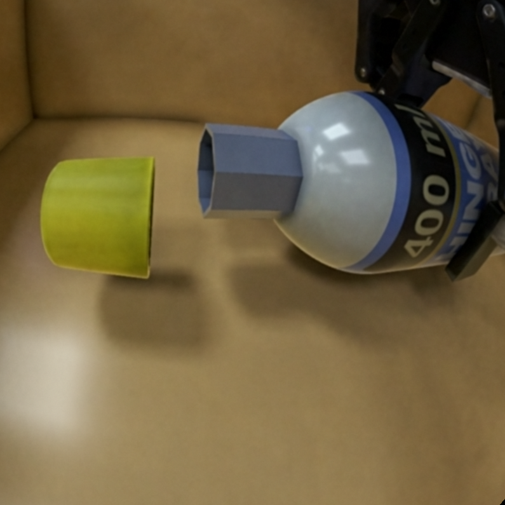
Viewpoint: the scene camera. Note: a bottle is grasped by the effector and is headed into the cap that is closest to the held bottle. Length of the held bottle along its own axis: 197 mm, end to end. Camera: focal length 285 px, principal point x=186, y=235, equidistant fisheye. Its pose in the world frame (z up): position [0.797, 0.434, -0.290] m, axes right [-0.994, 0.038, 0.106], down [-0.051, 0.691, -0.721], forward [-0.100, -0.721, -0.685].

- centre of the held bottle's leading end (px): x=204, y=170
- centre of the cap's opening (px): x=151, y=217
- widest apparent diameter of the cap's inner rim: 106 px
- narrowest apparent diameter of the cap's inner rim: 3 px
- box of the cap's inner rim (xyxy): [148, 164, 154, 270]
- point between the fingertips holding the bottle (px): x=412, y=225
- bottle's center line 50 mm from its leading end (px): x=344, y=180
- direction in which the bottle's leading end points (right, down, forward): [-0.99, 0.01, -0.12]
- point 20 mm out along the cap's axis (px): x=221, y=221
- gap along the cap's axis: 14.5 mm
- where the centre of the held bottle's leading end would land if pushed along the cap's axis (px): x=154, y=167
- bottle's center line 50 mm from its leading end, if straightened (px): x=346, y=188
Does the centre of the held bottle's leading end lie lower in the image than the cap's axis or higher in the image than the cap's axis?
higher
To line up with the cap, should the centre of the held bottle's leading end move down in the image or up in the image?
down
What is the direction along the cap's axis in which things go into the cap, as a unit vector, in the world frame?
[1.00, 0.00, 0.00]
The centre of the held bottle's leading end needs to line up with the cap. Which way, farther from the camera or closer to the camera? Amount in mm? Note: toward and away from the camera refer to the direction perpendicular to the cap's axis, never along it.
Hard to tell from this view: probably between 11.0 mm closer and 2.0 mm farther. A closer look or another angle would help.
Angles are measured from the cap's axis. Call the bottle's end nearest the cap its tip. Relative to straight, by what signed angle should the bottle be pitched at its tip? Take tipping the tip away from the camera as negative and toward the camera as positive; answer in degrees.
-2°
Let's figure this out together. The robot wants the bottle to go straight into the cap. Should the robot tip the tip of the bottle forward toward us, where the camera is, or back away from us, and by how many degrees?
Back away from us, 2 degrees.
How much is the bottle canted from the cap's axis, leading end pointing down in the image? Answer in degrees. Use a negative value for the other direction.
+3
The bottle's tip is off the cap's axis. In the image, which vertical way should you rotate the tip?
Up
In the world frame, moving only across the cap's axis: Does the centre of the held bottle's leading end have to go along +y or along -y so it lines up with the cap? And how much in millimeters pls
+y, 10.7 mm
